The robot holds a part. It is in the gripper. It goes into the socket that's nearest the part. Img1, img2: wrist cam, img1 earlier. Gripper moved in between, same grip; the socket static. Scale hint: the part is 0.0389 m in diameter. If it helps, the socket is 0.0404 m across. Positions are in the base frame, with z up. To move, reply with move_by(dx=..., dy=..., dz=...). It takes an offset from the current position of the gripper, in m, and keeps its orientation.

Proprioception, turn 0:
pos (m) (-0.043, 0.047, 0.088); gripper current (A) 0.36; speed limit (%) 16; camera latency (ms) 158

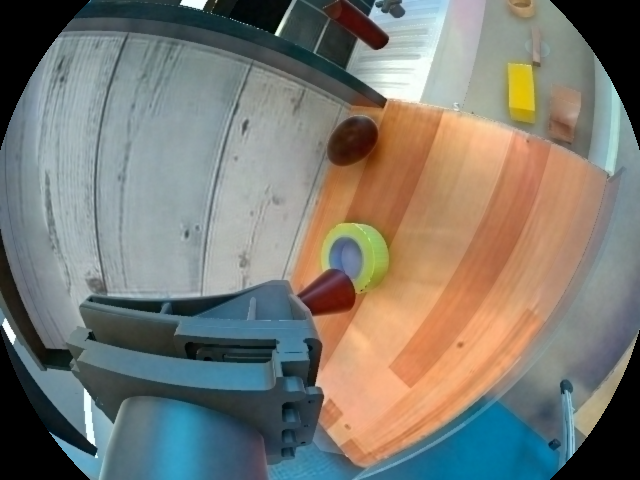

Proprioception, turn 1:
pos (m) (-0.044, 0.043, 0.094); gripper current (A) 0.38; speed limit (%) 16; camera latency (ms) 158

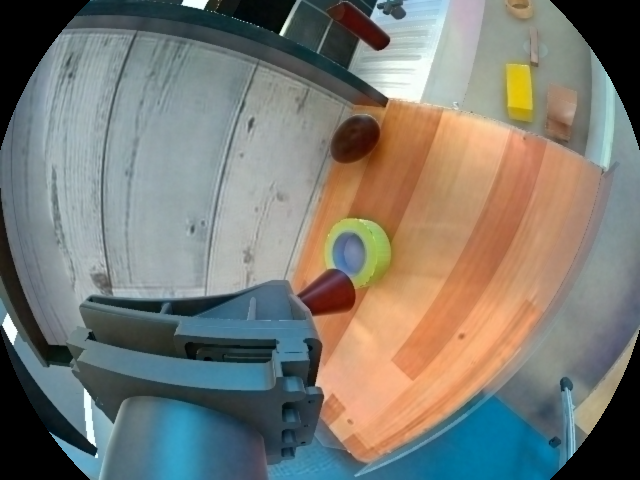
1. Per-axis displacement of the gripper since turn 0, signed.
(-0.001, -0.004, 0.006)

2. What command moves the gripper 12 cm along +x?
move_by(dx=0.120, dy=0.000, dz=0.000)

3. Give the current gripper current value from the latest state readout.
0.38 A
